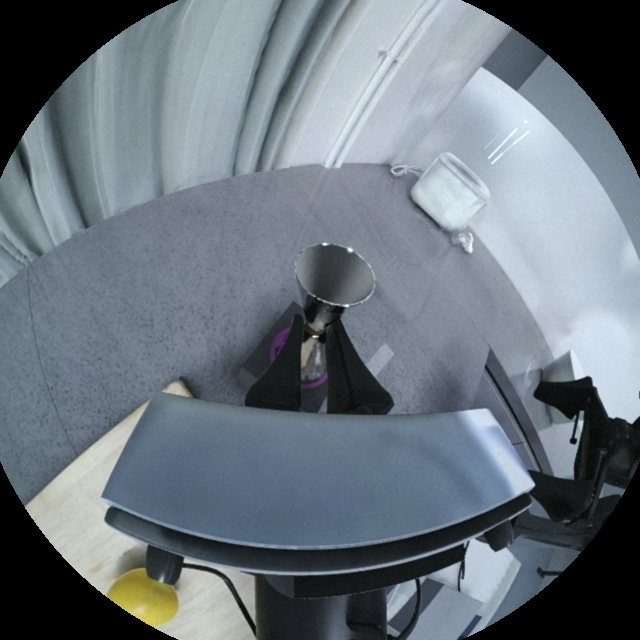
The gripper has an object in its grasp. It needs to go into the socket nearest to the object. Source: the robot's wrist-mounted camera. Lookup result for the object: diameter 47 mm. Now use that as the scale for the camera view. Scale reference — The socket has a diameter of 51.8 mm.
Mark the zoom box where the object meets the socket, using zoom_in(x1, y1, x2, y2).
zoom_in(240, 210, 430, 400)
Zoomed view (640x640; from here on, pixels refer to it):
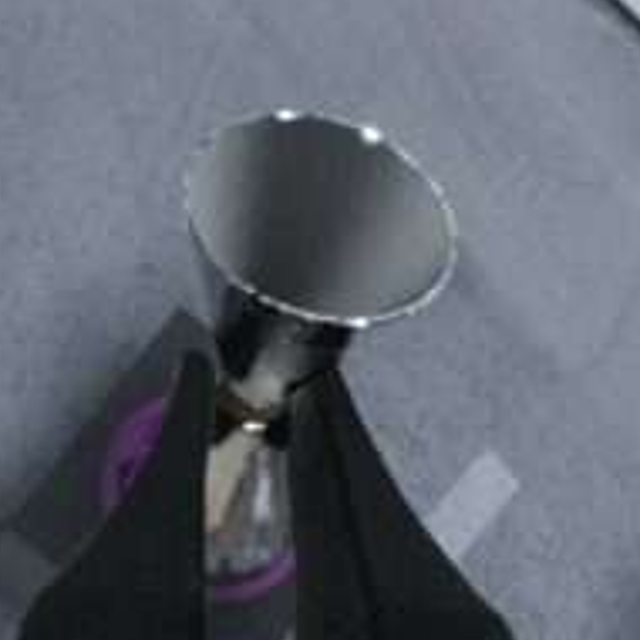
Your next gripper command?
Tilt the object's tail end 11° right and 3° down in the image, pivoting on its leading end. Move the object 2.2 mm right and 5.4 mm up in the image. Then slide it straight in.
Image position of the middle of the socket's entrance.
(211, 492)
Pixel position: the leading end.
(211, 502)
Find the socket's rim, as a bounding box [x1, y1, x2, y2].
[118, 405, 297, 584]
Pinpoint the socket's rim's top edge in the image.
(214, 406)
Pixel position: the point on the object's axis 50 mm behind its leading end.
(245, 412)
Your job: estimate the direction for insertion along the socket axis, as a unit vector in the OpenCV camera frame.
[-0.38, 0.44, 0.81]
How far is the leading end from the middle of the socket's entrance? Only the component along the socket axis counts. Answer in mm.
7.1 mm
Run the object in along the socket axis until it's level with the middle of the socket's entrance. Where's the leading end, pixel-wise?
(203, 509)
